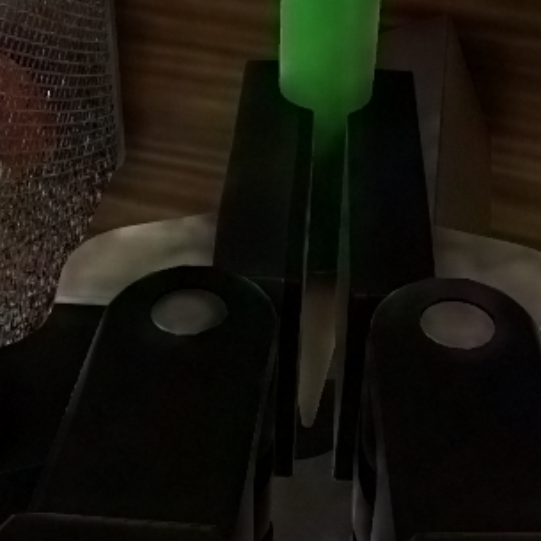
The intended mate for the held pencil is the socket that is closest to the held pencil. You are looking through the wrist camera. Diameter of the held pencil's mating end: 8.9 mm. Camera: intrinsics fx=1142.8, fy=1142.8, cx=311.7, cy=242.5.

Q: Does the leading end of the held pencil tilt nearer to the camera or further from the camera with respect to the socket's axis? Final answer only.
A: Further
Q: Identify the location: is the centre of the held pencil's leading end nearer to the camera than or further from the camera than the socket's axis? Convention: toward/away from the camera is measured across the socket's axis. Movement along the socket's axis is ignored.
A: Nearer
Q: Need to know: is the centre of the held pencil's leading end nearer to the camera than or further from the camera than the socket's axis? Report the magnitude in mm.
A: Nearer, 3.9 mm
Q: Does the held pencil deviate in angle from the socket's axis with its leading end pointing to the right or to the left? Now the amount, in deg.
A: Left, 22°
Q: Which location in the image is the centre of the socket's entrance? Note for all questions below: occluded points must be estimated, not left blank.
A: [313, 418]
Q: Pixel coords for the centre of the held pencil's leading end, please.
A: [307, 423]
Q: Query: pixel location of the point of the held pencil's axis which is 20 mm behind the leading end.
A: [315, 287]
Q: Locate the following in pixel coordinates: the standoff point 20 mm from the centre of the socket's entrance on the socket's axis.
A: [250, 294]
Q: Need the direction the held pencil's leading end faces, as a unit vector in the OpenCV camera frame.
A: [-0.04, 0.82, 0.57]
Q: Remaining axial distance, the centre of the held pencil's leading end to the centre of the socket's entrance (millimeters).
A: 2.9 mm
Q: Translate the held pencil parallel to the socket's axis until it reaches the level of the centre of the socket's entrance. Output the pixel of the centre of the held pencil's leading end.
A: [316, 440]
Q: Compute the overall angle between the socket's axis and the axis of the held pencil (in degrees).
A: 23°
